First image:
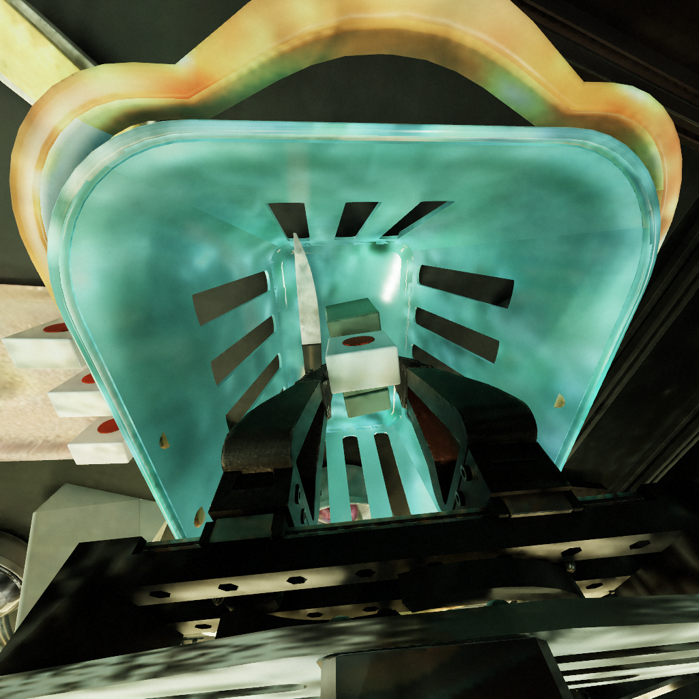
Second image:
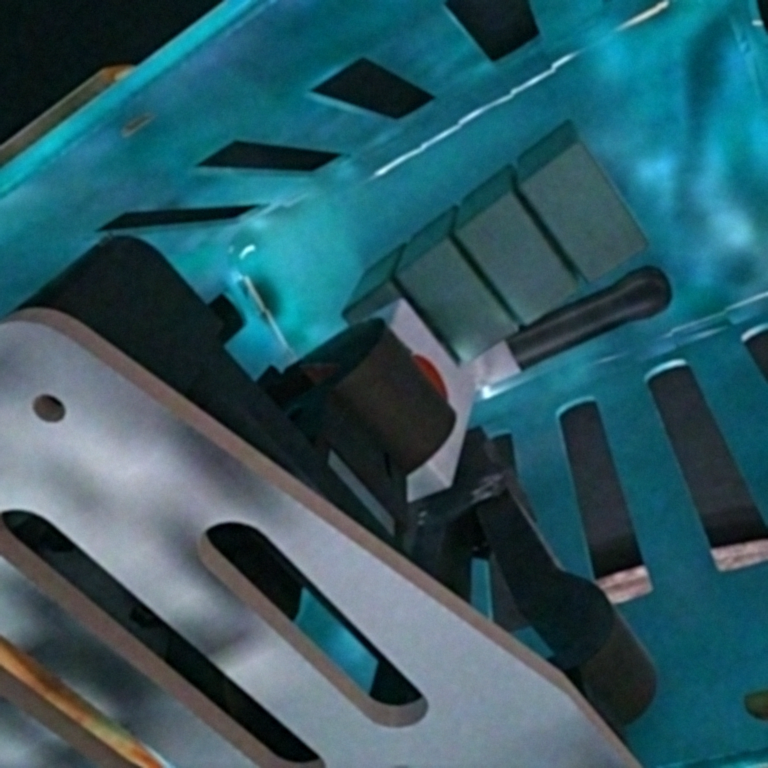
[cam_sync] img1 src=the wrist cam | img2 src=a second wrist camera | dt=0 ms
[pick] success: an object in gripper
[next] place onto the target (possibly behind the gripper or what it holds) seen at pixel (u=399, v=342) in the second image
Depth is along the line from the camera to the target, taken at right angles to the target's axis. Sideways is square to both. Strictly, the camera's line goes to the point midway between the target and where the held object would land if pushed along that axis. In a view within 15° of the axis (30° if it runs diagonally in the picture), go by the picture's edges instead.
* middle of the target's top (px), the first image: [355, 330]
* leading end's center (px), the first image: [358, 349]
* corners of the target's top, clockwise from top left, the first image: [326, 321], [379, 311], [382, 337], [332, 348]
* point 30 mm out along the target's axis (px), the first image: [363, 348]
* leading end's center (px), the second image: [412, 359]
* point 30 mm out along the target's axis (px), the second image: [383, 388]
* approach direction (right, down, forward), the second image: [0.16, -0.46, 0.87]
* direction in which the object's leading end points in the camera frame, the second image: [0.25, -0.59, 0.77]
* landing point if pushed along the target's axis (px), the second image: [419, 335]
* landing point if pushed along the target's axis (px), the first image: [354, 339]
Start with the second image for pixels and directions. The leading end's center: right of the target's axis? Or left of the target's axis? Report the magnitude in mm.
right, 5 mm
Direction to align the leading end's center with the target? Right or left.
left
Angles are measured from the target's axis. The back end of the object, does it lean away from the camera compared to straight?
Yes
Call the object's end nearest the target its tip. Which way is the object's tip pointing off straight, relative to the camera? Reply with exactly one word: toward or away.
toward
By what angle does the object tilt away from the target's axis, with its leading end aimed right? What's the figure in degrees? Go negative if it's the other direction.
3
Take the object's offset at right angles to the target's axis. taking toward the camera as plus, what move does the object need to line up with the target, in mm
-4 mm
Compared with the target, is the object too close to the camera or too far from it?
Too close
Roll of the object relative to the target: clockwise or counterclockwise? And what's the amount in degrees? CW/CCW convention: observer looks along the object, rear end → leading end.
clockwise, 3°
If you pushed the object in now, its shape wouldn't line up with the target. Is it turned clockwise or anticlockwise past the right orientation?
It's turned clockwise past it.
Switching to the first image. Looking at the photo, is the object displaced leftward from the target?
Yes
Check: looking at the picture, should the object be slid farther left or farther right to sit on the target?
Farther right
